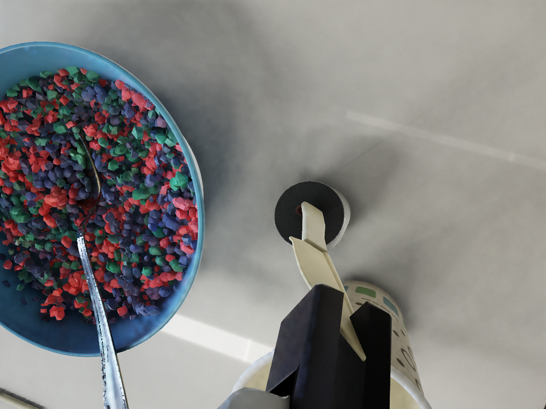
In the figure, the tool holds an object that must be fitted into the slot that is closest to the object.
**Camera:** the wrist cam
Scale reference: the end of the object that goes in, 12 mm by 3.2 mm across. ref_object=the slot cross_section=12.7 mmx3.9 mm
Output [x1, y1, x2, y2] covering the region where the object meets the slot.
[250, 150, 350, 250]
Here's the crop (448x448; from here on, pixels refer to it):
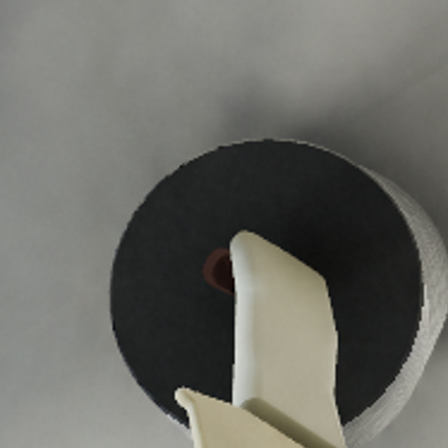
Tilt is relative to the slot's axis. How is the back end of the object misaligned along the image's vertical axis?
Tilted down
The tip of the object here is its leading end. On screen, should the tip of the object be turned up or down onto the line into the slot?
down
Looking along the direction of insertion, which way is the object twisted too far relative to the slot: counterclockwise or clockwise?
clockwise
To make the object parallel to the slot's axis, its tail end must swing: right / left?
left
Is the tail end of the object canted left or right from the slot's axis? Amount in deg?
right, 7.9 degrees
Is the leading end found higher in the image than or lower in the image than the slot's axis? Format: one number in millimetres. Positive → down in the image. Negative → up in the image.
-2.8
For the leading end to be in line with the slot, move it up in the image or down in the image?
down
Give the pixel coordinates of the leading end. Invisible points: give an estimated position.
x=276, y=261
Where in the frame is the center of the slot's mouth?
x=263, y=288
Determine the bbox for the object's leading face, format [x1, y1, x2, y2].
[237, 232, 315, 288]
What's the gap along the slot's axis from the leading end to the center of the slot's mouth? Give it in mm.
Can't tell exactly when looking along the axis: probably 0 to 24 mm. A side view would help.
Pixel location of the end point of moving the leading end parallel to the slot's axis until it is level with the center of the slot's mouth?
x=278, y=264
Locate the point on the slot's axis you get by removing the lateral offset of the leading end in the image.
x=262, y=285
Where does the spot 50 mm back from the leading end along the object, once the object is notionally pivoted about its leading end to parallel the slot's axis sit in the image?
x=221, y=136
